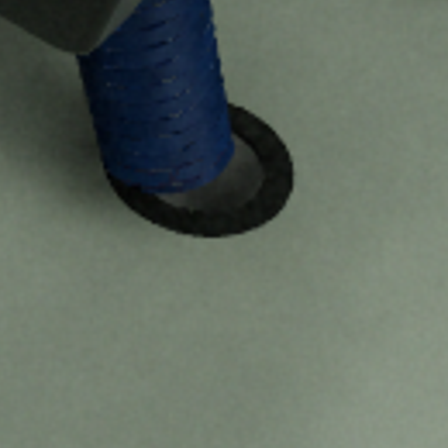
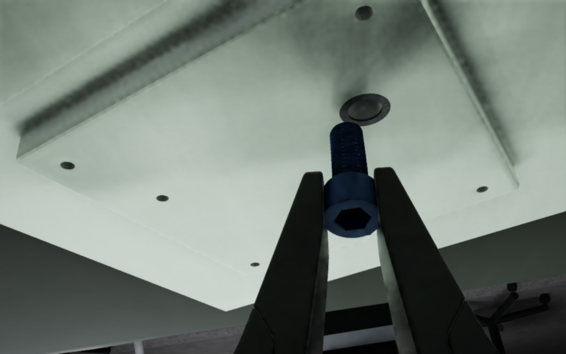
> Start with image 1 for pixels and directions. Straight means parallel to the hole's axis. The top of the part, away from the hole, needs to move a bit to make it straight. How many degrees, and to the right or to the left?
16° to the right
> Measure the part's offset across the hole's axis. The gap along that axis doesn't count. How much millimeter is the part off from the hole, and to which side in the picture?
2 mm to the left
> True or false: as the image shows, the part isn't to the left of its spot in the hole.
False
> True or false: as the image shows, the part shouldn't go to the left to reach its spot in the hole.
True
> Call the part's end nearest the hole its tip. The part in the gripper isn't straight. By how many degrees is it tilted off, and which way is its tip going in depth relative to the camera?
3°, tip toward the camera
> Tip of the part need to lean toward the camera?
No
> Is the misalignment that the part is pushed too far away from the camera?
No
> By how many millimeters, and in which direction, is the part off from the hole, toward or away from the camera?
5 mm toward the camera
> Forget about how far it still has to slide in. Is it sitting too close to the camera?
Yes
